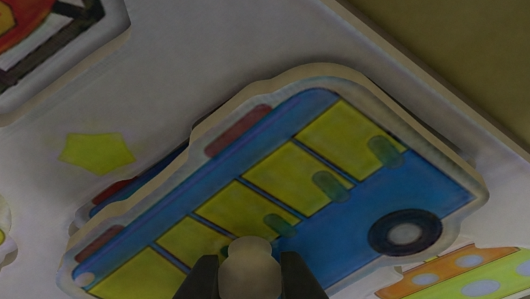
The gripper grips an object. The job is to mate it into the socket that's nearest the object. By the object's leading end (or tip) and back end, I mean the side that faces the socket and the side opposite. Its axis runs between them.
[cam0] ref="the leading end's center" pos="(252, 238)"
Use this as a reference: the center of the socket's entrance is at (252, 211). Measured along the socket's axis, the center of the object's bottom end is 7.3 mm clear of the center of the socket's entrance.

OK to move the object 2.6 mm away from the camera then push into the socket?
Not yet. Swing the object's back end 9° away from the camera, pivoting on its leading end. Then make that move, and slide it straight in.

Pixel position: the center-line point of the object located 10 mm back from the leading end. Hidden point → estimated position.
(253, 286)

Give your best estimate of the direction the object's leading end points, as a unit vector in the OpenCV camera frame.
[-0.05, -0.59, 0.81]

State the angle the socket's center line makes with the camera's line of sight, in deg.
59°

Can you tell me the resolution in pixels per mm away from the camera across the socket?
2.7

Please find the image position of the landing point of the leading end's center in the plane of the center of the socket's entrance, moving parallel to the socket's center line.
(252, 204)

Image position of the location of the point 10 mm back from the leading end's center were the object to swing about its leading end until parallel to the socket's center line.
(253, 290)
